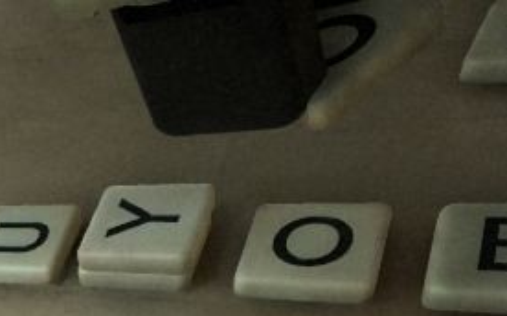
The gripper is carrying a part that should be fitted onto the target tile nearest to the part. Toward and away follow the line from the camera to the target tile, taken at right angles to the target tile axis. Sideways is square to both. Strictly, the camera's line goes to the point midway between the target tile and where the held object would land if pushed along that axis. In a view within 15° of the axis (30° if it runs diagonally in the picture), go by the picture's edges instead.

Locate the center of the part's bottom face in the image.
(327,72)
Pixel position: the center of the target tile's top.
(312,240)
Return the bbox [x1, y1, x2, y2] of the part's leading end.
[222, 17, 454, 133]
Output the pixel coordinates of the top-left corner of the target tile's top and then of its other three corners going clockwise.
(257,200), (395,199), (376,286), (231,279)
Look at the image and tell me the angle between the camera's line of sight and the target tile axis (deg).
48°
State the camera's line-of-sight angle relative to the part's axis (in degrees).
57°
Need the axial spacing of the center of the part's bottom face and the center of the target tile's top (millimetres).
25 mm
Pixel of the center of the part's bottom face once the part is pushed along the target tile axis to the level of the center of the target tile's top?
(308,213)
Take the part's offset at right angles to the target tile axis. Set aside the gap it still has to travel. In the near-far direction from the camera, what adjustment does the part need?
Move it nearer the camera.
